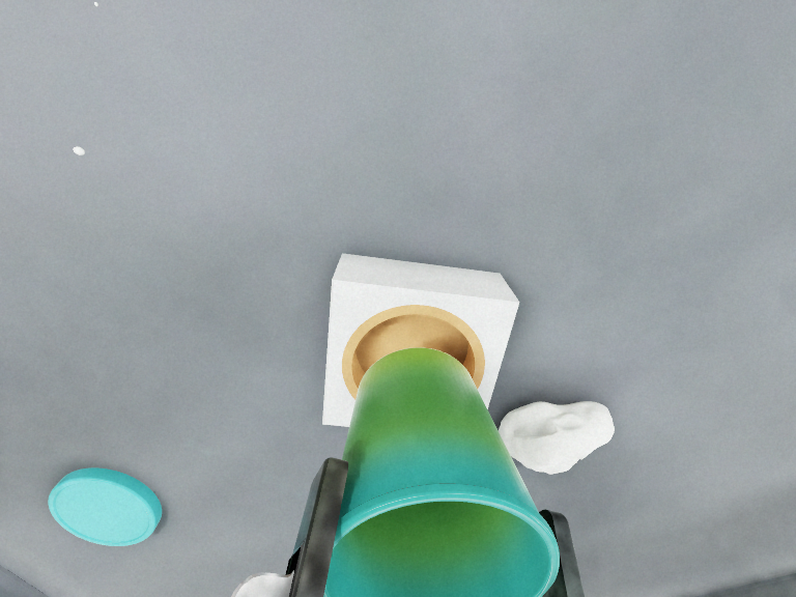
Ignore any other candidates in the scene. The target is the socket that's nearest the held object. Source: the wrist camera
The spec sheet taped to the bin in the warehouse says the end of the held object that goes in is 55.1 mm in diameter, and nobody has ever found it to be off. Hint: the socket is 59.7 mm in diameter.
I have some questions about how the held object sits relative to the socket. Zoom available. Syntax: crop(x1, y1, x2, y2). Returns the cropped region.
crop(220, 217, 600, 597)
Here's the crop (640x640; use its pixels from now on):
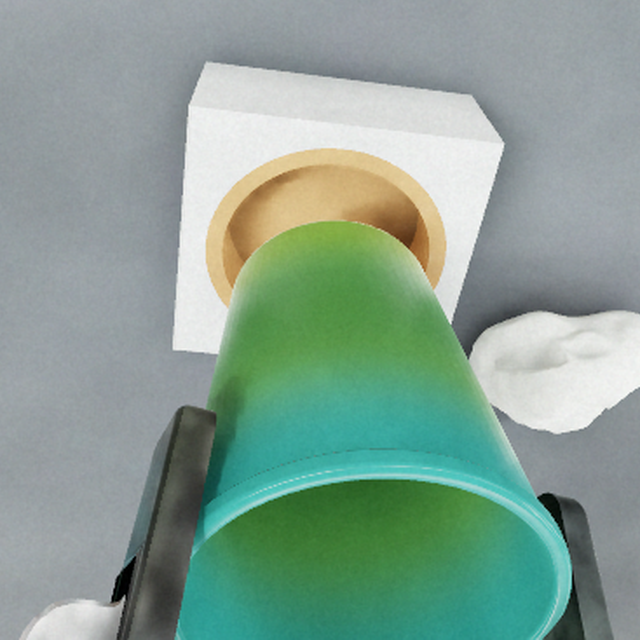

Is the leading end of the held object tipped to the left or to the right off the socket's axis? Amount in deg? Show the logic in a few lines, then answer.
Leading end at (329, 298)
50 mm back along its center line: (348, 463)
If it were straight, that would be at (342, 463)
The difference has a component of 6.3 px to the right
At about 5.07 px/mm, that's 6.3 / 5.07 = 1.2 mm
Its rear end leans asin(1.2 / 50) = 1° that way, so its leading end points to the left
So: 1° left

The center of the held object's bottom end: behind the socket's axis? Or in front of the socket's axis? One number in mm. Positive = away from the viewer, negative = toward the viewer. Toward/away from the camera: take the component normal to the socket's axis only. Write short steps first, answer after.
Leading end at (329, 298), socket at (325, 256)
Gap along the axis ≈ 15.9 mm
Pushed straight in, it lands at (327, 263)
Its miss has a component of 6.9 px away from the viewer
Scale that way ≈ 2.85 px/mm
Offset = 6.9 / 2.85 = 2.4 mm
So: 2.4

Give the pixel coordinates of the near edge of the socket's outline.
(318, 164)

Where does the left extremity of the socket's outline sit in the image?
(222, 263)

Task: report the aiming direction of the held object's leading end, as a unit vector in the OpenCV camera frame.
[-0.03, -0.43, 0.90]

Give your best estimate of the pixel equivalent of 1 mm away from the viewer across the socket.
2.9
